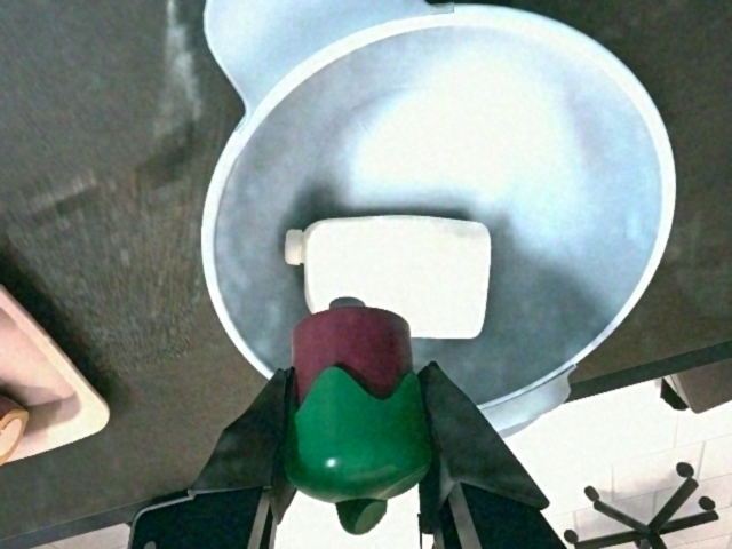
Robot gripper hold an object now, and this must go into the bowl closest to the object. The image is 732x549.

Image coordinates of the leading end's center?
(351, 331)
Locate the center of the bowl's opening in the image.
(441, 274)
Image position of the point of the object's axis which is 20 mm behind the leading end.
(355, 419)
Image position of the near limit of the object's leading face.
(335, 304)
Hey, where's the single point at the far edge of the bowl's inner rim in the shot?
(461, 409)
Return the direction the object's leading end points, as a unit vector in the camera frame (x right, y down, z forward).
[-0.07, -0.85, 0.53]
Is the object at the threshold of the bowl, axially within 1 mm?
no
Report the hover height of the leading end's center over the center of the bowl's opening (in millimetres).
17 mm
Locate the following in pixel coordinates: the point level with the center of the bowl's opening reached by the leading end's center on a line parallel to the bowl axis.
(347, 288)
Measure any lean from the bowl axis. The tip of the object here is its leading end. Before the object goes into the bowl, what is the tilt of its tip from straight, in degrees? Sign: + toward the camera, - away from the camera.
+23°
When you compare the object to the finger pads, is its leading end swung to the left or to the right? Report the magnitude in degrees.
left, 3 degrees
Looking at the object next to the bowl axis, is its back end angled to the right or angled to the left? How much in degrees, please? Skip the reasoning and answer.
left, 5 degrees
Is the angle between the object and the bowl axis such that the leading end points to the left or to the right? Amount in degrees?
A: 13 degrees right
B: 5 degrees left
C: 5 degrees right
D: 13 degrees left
C
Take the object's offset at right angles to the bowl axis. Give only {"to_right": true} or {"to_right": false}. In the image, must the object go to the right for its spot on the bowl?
{"to_right": true}
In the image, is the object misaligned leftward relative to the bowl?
Yes
